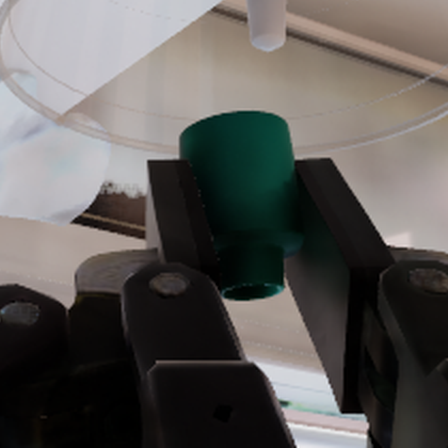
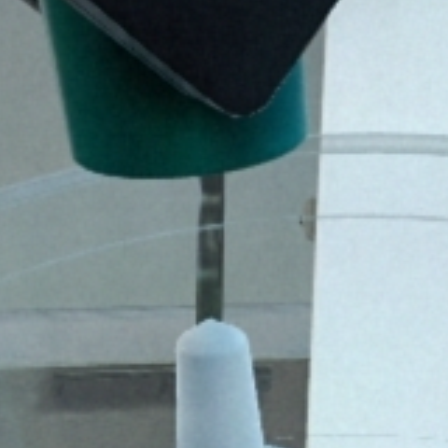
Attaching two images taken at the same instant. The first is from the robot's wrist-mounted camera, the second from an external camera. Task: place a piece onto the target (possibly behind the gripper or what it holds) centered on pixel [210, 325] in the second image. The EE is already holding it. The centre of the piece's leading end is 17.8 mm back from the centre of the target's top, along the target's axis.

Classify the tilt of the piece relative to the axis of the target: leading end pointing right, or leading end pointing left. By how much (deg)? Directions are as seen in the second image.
right, 3.4 deg
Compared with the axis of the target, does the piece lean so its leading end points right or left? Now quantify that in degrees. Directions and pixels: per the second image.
right, 3.4 deg
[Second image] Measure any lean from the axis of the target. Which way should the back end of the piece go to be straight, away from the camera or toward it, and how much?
Toward the camera, 3.0 degrees.
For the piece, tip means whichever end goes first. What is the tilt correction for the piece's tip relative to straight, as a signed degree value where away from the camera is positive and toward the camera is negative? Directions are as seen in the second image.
+3.0°
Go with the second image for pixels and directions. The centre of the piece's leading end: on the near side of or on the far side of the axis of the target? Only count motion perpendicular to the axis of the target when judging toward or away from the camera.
near side
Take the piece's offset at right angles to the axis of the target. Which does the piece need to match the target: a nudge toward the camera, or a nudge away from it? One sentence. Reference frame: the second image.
It needs a nudge away from the camera.
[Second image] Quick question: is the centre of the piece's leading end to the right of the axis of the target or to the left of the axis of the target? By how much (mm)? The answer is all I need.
left, 0.5 mm
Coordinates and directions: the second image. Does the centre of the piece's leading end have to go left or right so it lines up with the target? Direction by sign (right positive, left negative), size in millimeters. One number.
0.5
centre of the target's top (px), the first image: x=268, y=48
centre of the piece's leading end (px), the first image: x=232, y=130
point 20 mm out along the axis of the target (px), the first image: x=273, y=153
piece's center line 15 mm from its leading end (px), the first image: x=242, y=216
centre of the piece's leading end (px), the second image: x=190, y=148
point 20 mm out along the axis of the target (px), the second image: x=191, y=84
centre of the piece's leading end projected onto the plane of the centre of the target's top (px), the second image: x=207, y=367
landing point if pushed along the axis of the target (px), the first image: x=230, y=37
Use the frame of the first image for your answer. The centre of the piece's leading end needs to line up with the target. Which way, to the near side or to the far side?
far side
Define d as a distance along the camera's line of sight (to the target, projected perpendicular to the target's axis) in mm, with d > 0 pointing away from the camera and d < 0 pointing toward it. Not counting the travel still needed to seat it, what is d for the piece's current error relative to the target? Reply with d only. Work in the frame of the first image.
-4.7
